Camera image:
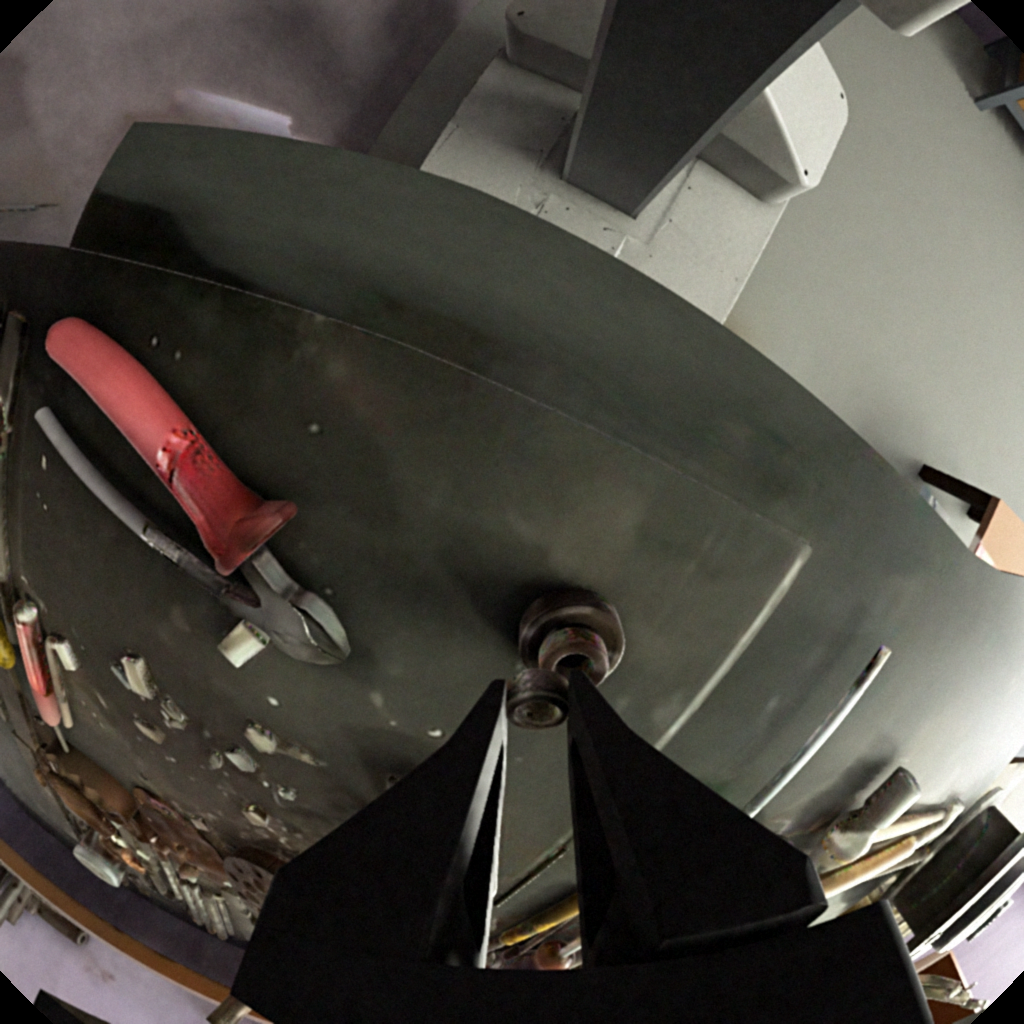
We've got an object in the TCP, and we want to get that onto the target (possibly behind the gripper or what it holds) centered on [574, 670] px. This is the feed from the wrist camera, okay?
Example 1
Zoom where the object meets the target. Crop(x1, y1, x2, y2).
crop(380, 520, 660, 800)
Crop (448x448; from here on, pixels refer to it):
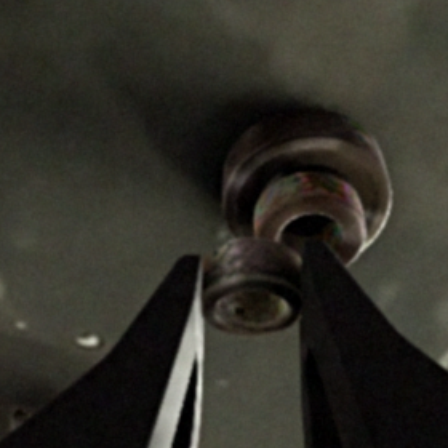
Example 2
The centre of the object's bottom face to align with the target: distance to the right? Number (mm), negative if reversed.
+10
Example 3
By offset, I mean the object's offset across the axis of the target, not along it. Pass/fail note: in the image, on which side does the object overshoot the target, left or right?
Left
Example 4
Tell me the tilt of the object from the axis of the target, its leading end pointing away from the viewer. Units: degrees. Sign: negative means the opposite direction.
-11
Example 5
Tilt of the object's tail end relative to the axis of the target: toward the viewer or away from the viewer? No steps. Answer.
away
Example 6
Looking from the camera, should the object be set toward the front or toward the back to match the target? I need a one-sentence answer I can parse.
It should be set toward the back.
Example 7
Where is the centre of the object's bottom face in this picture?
[251, 265]
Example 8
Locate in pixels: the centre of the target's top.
[311, 241]
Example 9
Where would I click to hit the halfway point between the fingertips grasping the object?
[251, 276]
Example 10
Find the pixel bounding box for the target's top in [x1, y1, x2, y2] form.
[255, 197, 367, 281]
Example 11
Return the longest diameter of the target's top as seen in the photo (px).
112 px
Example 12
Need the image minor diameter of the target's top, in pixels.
84 px
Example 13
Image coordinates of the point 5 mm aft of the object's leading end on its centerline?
[251, 291]
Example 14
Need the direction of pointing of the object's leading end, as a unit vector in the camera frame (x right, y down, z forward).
[0.04, -0.53, 0.85]
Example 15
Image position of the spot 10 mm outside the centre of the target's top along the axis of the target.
[316, 280]
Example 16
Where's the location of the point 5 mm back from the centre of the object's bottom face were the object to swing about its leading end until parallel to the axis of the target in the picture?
[252, 286]
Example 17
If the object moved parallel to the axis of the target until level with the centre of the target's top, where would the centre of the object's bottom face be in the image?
[250, 228]
